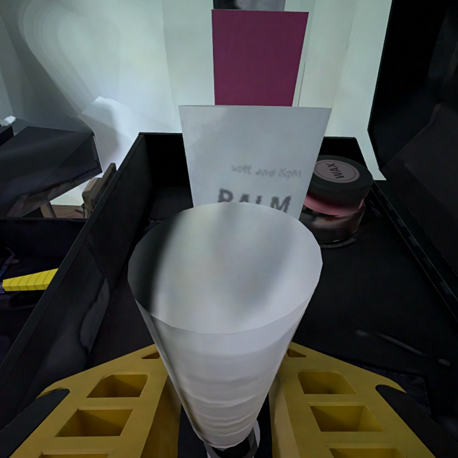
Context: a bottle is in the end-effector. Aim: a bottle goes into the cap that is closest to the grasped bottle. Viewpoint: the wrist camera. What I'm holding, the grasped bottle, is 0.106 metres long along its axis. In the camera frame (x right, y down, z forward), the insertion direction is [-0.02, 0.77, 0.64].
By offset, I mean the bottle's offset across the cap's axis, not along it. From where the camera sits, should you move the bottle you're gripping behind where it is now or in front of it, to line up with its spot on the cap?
In front
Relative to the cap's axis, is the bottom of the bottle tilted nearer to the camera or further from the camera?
further
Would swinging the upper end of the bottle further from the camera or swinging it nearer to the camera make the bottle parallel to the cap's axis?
further
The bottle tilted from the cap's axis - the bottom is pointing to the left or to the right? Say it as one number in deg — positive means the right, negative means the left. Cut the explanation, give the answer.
-0.4
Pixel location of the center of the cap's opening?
(231, 432)
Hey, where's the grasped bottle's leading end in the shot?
(222, 425)
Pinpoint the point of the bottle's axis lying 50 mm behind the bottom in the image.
(223, 379)
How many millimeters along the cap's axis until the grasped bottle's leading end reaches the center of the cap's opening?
3.0 mm
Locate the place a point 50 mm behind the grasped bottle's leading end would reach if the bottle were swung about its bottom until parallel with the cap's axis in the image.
(222, 368)
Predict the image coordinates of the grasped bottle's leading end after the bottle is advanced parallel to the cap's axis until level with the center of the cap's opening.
(222, 427)
